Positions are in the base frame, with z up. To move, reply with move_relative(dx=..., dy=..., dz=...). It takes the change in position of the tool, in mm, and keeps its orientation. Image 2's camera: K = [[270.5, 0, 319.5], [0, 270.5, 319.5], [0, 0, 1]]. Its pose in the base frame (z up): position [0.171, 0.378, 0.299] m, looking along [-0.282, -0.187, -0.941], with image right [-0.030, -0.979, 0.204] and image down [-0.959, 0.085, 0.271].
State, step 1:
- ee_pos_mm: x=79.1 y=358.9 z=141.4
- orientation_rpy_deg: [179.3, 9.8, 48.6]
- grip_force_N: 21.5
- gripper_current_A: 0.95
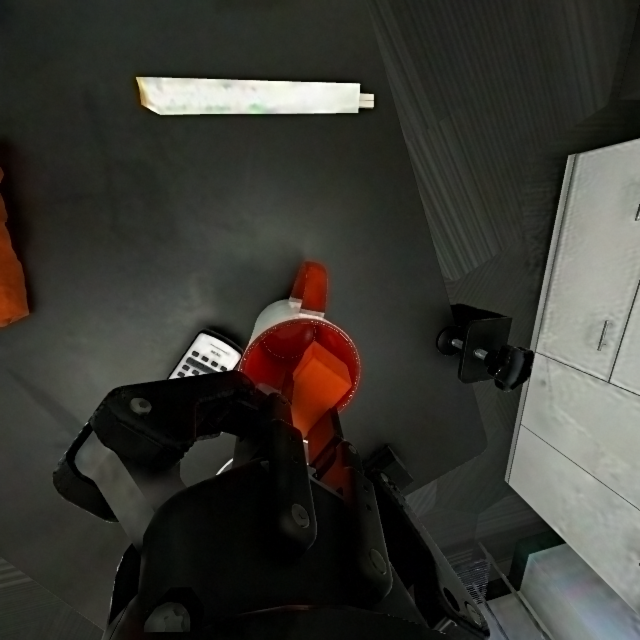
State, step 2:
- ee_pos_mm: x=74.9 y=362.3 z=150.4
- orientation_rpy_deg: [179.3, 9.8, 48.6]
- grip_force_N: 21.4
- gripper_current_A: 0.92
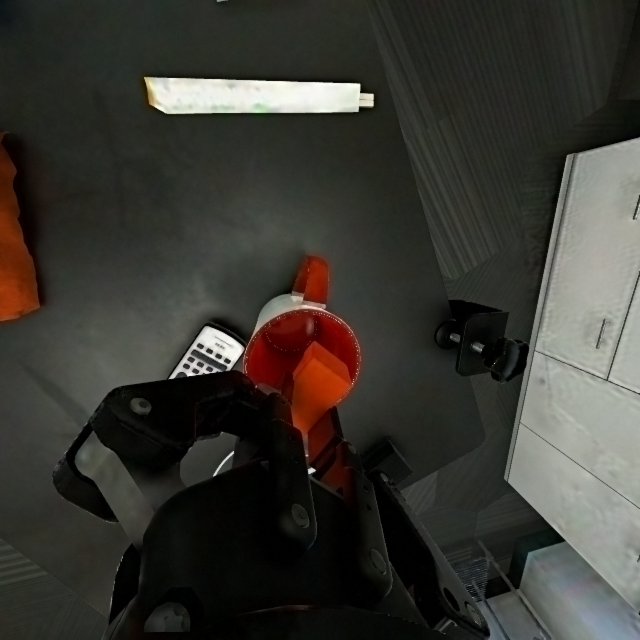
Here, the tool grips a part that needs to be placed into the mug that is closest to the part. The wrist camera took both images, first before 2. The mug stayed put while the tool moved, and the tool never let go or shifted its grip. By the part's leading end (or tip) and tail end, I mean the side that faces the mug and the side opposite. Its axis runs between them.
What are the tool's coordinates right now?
x=74.9 y=362.3 z=150.4
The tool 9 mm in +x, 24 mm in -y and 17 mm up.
move_relative(dx=9.0, dy=-24.0, dz=17.0)
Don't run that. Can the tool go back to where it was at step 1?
move_relative(dx=4.2, dy=-3.4, dz=-9.0)
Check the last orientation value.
[179.3, 9.8, 48.6]
